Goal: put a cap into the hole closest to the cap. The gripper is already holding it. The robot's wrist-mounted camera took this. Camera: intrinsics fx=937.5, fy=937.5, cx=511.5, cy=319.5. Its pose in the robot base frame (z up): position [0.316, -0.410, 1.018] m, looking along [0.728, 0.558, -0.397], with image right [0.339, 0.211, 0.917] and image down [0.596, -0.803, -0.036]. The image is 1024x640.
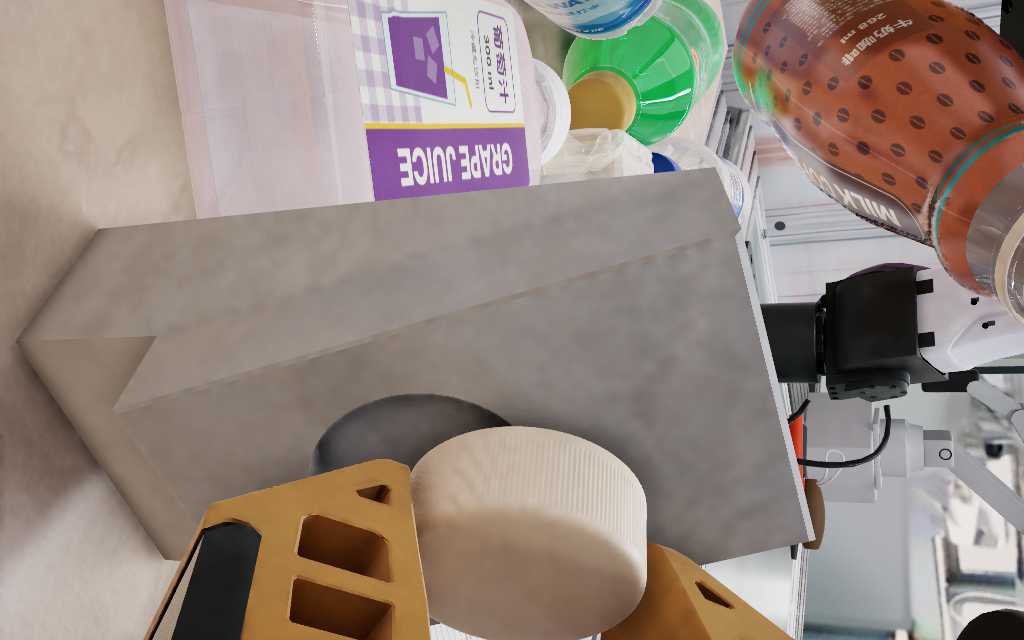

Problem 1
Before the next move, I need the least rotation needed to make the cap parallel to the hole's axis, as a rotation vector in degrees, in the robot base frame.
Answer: [-7, -1, -9]
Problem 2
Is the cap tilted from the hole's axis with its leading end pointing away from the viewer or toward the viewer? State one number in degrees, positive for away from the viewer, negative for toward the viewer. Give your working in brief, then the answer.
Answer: Leading end at (525, 504)
10 mm back along its center line: (520, 562)
If it were straight, that would be at (525, 554)
The difference has a component of 9.2 px away from the viewer
At about 5.02 px/mm, that's 9.2 / 5.02 = 1.8 mm
Its tail end leans asin(1.8 / 10) = 10° that way, so its leading end points toward the viewer
Answer: -10
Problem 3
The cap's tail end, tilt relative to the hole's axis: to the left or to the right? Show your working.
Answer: Leading end at (525, 504)
10 mm back along its center line: (520, 562)
If it were straight, that would be at (525, 554)
The difference has a component of 3.7 px to the left
At about 7.06 px/mm, that's 3.7 / 7.06 = 0.5 mm
Its tail end leans asin(0.5 / 10) = 3° that way, so its leading end points to the right
Answer: left
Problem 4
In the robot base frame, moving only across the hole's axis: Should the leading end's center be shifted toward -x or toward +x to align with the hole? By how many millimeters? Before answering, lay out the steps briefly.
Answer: Move to the right ≈ -15.2 mm, along [0.40, 0.17, 0.90]
Move away from the viewer ≈ 2.2 mm, along [0.87, -0.39, -0.31]
x: -15.2 × 0.4 + 2.2 × 0.87 = -4.2 mm
Answer: -x, 4.2 mm
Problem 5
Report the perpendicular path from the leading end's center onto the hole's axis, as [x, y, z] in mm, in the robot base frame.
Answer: [-4.2, -3.4, -14.4]
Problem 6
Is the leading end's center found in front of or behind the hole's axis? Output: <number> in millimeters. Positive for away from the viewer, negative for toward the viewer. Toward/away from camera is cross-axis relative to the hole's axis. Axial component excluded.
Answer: -2.2
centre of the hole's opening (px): (426, 488)
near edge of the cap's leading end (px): (534, 426)
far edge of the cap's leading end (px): (517, 570)
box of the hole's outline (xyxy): [308, 394, 544, 570]
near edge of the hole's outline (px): (429, 394)
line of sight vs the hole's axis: 43°
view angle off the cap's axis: 54°
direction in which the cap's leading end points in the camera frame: [0.08, -0.68, 0.73]
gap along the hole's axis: 4.5 mm
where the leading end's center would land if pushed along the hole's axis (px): (525, 484)
